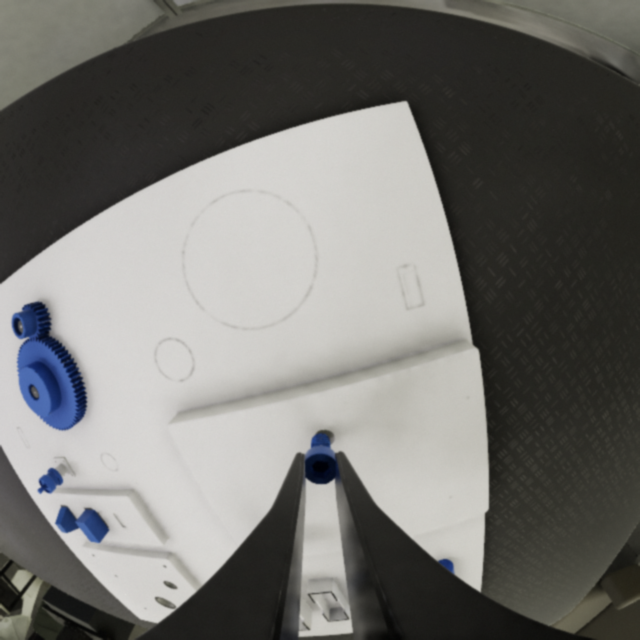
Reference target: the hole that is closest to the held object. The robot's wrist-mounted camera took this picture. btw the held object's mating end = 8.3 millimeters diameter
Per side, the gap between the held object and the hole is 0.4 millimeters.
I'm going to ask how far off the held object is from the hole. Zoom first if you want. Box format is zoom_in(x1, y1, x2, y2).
zoom_in(260, 410, 360, 510)
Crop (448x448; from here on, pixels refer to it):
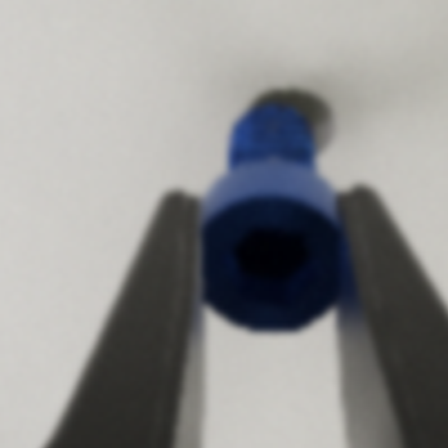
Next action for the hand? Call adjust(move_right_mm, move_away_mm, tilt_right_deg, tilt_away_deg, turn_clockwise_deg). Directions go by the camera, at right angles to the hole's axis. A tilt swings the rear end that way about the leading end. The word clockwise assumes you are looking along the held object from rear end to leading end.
adjust(1.6, 0.7, -1, 12, 0)
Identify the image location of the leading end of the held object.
x=271, y=140
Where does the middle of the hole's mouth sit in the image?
x=289, y=126
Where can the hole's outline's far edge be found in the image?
x=287, y=163
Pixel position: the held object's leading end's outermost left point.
x=229, y=138
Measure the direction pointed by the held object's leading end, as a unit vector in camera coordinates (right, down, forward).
[0.01, 0.00, 1.00]
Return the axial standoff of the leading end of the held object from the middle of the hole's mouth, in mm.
3.9 mm
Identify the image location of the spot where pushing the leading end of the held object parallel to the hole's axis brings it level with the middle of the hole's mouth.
x=273, y=119
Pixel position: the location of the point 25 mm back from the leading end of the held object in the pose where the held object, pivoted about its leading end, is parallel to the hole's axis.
x=259, y=303
